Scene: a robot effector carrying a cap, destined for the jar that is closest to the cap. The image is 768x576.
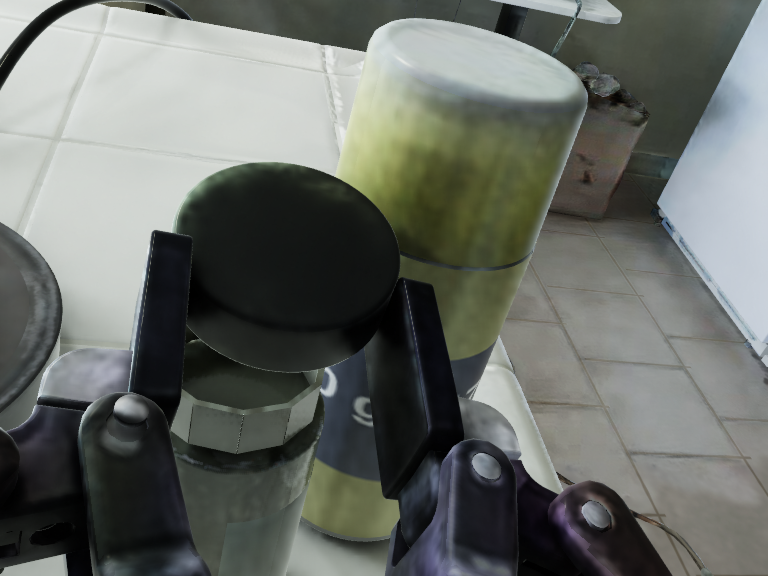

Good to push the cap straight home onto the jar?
No. Swing the cap's top 14° away from the camera, pivoting on its bottom. Shift the cap 6 mm left and 2 mm toward the camera. Then push it straight on.
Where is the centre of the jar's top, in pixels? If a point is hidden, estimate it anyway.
(240, 349)
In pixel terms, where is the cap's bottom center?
(279, 284)
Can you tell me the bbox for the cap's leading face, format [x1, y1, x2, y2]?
[169, 208, 383, 374]
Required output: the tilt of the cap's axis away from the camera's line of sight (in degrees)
40
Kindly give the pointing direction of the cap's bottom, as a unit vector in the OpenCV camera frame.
[-0.23, 0.63, 0.74]
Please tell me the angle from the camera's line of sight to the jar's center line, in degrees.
49
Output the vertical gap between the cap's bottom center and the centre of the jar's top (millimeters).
18
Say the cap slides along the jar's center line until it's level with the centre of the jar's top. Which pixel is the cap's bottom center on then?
(267, 349)
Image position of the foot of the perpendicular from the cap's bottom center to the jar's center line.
(251, 284)
